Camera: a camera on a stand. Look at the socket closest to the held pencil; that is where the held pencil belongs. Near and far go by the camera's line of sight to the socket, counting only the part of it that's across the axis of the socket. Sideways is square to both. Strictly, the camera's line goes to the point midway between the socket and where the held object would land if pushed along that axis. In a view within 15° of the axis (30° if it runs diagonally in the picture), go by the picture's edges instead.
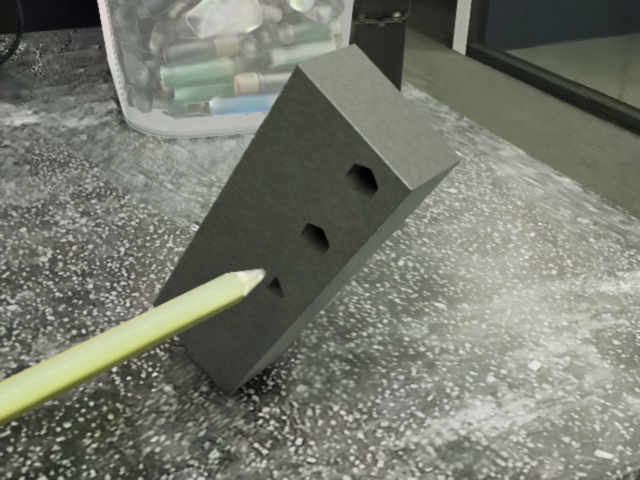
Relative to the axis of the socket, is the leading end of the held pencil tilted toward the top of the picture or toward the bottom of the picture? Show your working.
Leading end at x=264, y=272
50 mm back along its center line: x=107, y=350
If it were straight, that would be at x=115, y=362
The difference has a component of 14.7 px toward the top of the picture
At about 4.45 px/mm, that's 14.7 / 4.45 = 3.3 mm
Its tail end leans asin(3.3 / 50) = 4° that way, so its leading end points toward the bottom of the picture
Final answer: Down

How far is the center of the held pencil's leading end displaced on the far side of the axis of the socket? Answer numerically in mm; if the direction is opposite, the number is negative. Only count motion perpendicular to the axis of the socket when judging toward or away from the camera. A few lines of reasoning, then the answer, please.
Leading end at x=264, y=272, socket at x=315, y=239
Gap along the axis ≈ 20.4 mm
Pushed straight in, it lands at x=311, y=243
Its miss has a component of 5.0 px to the far side
Scale that way ≈ 2.39 px/mm
Offset = 5.0 / 2.39 = 2.1 mm
Final answer: 2.1

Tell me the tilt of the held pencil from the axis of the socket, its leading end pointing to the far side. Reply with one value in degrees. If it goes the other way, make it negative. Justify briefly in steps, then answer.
If it were straight, the held pencil would be seen about 51° from end-on
It's seen about 52° from end-on
Its tail end leans 52 - 51 = 1° to the far side, so its leading end points to the near side
Final answer: -1
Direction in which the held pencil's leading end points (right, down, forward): [0.66, -0.32, 0.68]
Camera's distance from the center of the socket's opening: 22.0 cm
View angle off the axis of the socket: 47°
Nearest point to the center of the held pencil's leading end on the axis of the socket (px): x=267, y=268
